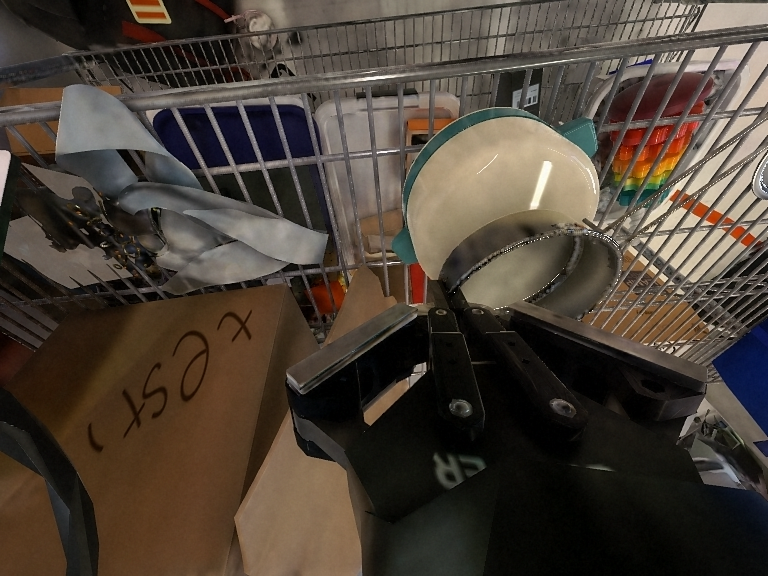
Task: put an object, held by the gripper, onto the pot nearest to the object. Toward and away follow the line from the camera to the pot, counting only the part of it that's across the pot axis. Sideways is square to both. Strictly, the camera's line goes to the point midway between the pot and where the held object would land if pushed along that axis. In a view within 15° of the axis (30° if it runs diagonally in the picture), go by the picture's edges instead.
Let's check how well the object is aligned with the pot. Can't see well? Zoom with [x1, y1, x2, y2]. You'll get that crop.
[330, 50, 690, 410]
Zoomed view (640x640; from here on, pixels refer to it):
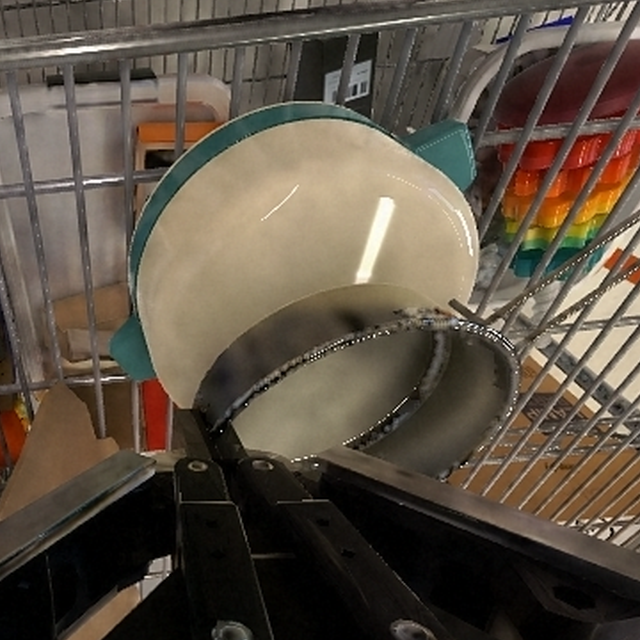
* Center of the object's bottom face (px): (311, 389)
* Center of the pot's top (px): (314, 338)
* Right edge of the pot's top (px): (468, 250)
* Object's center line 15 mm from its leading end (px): (330, 419)
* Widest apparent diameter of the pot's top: 322 px
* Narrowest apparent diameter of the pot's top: 209 px
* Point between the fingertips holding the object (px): (196, 436)
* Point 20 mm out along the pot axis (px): (336, 372)
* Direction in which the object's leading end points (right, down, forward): [-0.13, -0.73, 0.67]
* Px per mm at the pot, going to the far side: 1.9
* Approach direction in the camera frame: [-0.08, -0.71, 0.70]
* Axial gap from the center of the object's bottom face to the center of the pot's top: 19.9 mm
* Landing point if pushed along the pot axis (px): (291, 354)

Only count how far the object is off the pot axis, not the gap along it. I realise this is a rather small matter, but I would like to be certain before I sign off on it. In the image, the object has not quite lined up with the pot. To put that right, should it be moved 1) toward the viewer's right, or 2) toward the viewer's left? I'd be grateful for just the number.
1

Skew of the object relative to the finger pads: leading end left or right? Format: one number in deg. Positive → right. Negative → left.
-8

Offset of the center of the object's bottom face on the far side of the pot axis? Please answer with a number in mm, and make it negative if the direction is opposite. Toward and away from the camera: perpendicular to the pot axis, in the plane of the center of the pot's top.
+1.3

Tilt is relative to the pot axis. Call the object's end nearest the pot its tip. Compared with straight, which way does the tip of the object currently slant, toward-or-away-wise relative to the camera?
Toward the camera
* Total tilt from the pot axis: 3 degrees
